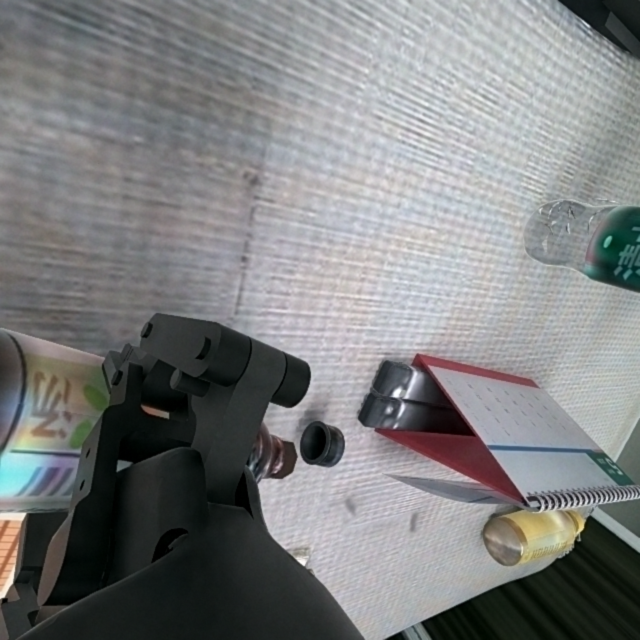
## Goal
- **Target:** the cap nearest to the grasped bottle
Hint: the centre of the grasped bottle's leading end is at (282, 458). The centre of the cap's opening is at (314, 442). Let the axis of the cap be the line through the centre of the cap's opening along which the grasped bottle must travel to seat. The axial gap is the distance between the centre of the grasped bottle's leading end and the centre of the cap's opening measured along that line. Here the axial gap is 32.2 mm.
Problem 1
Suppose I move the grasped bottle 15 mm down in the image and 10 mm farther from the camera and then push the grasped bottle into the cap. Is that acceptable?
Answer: No. That move goes the wrong way. Swing the grasped bottle's tail end 3 deg up in the image and 9 deg farther from the camera, pivoting on its leading end. Shift the grasped bottle 15 mm up in the image and 10 mm farther from the camera. Then slide it straight in.

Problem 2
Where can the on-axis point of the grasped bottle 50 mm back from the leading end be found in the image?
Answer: (222, 449)

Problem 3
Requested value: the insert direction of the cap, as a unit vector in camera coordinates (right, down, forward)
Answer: [0.71, 0.38, 0.59]

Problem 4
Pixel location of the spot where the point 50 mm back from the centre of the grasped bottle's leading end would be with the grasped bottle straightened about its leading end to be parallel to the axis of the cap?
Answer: (215, 443)

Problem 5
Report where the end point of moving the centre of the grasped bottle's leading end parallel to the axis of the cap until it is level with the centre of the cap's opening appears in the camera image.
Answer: (318, 466)

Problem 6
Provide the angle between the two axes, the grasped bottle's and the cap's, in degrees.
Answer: 10 deg
